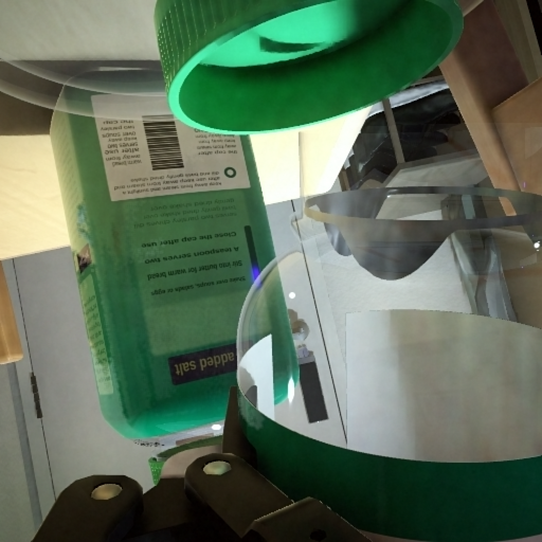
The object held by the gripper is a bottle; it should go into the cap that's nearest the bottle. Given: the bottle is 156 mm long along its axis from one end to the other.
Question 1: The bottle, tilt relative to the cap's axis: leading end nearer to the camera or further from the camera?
nearer
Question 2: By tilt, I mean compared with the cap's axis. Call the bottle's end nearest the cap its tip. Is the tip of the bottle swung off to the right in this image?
Yes.
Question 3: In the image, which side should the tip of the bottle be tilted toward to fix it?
Left
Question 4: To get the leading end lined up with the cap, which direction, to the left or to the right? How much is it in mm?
left, 18.7 mm
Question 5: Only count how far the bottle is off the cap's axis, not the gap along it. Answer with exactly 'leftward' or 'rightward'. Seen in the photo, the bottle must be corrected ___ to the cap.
leftward
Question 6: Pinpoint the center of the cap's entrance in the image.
(313, 74)
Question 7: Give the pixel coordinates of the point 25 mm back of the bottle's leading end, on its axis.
(422, 250)
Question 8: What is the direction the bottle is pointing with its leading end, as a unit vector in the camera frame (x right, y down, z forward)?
[-0.04, -0.97, -0.24]
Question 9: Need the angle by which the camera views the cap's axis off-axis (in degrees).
68°
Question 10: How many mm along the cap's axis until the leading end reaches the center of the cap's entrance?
15.6 mm
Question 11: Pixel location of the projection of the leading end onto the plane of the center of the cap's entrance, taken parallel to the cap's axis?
(406, 54)
